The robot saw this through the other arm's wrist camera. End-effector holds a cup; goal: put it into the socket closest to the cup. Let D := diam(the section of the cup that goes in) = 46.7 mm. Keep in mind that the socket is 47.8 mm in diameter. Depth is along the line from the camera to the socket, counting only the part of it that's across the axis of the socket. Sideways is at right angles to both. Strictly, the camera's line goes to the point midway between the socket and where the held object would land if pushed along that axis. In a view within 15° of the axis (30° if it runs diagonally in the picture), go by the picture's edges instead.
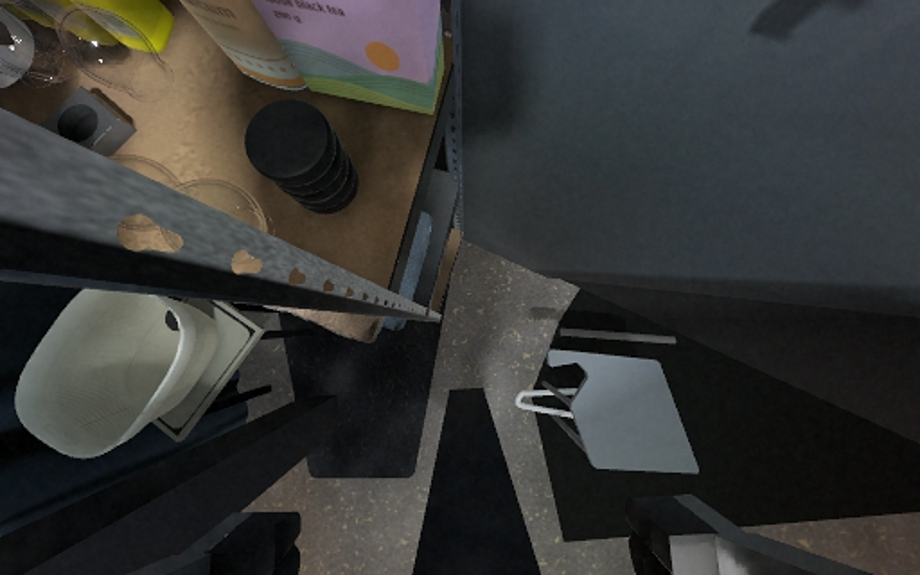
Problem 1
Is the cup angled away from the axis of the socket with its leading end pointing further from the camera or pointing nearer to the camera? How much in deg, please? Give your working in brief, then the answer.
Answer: If it were straight, the cup would be seen about 59° from end-on
It's seen about 64° from end-on
Its tail end leans 64 - 59 = 5° further from the camera, so its leading end points nearer to the camera
So: nearer, 5°
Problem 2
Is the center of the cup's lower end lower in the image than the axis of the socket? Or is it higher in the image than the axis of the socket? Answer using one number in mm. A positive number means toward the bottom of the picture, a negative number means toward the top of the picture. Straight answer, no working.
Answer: -33.9
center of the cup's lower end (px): (45, 69)
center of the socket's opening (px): (77, 123)
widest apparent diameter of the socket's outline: 42 px
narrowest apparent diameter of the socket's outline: 36 px
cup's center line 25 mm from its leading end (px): (9, 47)
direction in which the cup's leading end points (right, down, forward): [0.08, 0.16, 0.98]
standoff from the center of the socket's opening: 52.2 mm
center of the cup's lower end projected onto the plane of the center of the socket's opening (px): (102, 104)
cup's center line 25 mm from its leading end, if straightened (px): (10, 48)
